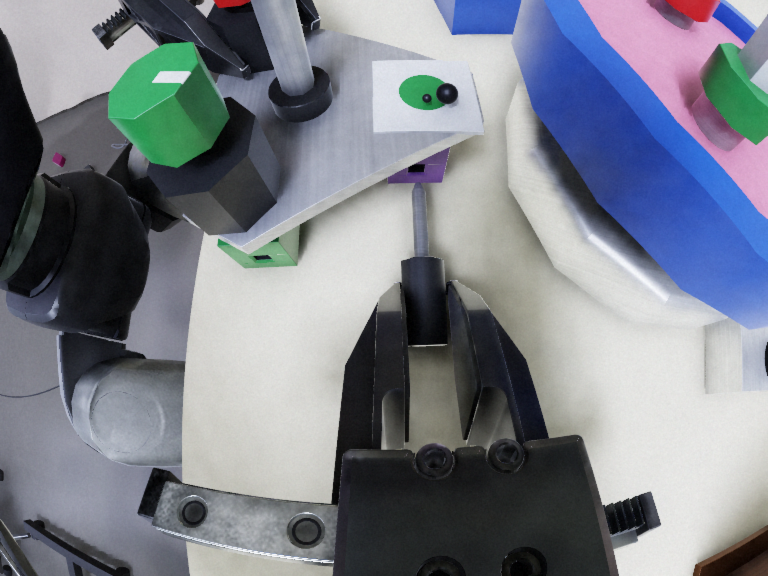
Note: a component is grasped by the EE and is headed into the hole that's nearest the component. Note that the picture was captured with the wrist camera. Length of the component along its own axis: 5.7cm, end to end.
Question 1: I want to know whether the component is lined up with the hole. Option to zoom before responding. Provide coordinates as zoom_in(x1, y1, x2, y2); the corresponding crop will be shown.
zoom_in(340, 100, 500, 260)
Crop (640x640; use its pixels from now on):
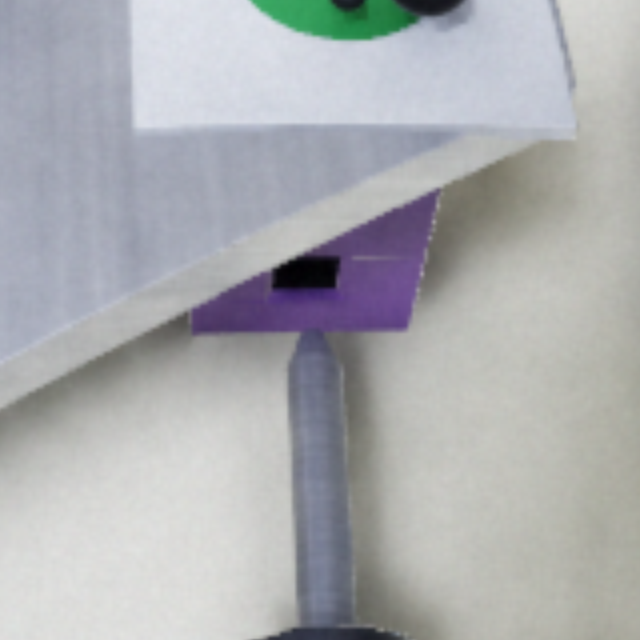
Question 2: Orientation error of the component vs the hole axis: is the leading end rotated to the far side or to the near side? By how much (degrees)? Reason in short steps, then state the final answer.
Leading end at (311, 331)
20 mm back along its center line: (323, 541)
If it were straight, that would be at (325, 535)
The difference has a component of 6.1 px to the far side
At about 4.54 px/mm, that's 6.1 / 4.54 = 1.3 mm
Its tail end leans asin(1.3 / 20) = 4° that way, so its leading end points to the near side
So: 4 degrees to the near side
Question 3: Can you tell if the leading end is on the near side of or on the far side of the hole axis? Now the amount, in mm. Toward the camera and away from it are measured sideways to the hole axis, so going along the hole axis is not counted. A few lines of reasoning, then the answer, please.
Leading end at (311, 331), hole at (306, 277)
Gap along the axis ≈ 8.4 mm
Pushed straight in, it lands at (305, 254)
Its miss has a component of 23.3 px to the near side
Scale that way ≈ 5.81 px/mm
Offset = 23.3 / 5.81 = 4.0 mm
So: 4.0 mm to the near side
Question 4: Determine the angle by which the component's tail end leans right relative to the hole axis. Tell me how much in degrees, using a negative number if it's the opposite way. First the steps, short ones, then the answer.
Leading end at (311, 331)
20 mm back along its center line: (323, 541)
If it were straight, that would be at (325, 535)
The difference has a component of 2.9 px left
At about 11.83 px/mm, that's 2.9 / 11.83 = 0.2 mm
Its tail end leans asin(0.2 / 20) = 1° that way, so its leading end points right
So: -1
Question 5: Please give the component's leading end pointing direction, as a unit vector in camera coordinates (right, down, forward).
[-0.02, -0.98, 0.18]
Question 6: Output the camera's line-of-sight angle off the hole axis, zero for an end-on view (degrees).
57
